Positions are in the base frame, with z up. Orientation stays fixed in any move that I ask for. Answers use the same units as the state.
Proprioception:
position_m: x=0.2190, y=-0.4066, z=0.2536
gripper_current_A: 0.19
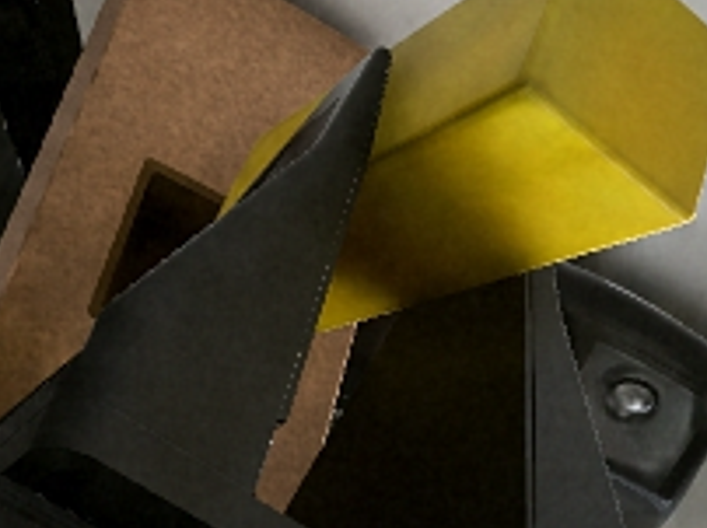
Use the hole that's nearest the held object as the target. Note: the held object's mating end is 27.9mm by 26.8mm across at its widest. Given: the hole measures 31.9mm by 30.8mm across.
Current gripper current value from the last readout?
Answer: 0.19 A
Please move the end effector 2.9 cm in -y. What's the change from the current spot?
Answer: x=0.0000, y=-0.0290, z=0.0000
